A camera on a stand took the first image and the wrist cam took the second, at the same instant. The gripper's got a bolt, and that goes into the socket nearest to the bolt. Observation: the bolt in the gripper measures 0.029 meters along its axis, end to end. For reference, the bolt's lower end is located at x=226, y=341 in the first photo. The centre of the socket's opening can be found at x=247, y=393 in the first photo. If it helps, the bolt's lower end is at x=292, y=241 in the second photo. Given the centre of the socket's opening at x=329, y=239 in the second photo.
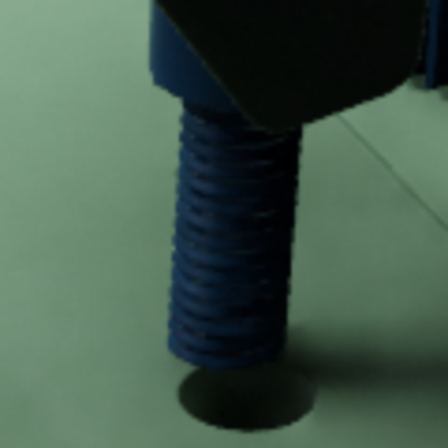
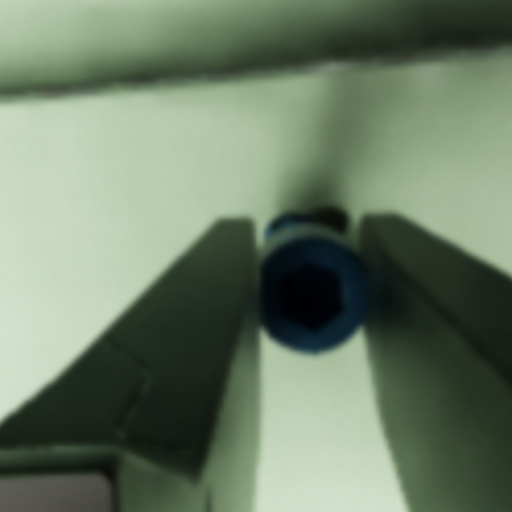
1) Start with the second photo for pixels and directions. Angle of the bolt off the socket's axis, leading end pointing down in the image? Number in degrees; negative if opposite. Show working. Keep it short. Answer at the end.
Leading end at x=292, y=241
20 mm back along its center line: x=304, y=277
If it were straight, that would be at x=304, y=283
The difference has a component of 5.6 px up in the image
At about 8.57 px/mm, that's 5.6 / 8.57 = 0.7 mm
Its rear end leans asin(0.7 / 20) = 2° that way, so its leading end points down in the image
Final answer: 2
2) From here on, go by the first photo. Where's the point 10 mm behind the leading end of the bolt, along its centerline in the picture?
x=234, y=212
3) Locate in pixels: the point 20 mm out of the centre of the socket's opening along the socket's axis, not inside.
x=255, y=128
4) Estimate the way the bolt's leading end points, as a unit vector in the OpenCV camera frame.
[0.00, 0.84, 0.54]
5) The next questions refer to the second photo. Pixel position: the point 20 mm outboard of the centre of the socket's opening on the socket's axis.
x=347, y=280
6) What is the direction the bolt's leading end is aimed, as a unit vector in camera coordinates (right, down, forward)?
[-0.03, -0.07, 1.00]
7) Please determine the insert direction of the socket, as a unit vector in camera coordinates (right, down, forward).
[-0.03, -0.10, 0.99]
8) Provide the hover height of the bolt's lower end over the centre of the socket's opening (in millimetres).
1.1 mm
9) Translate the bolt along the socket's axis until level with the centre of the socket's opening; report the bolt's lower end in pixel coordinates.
x=292, y=239
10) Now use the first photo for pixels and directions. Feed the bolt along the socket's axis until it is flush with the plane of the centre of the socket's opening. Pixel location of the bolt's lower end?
x=225, y=356
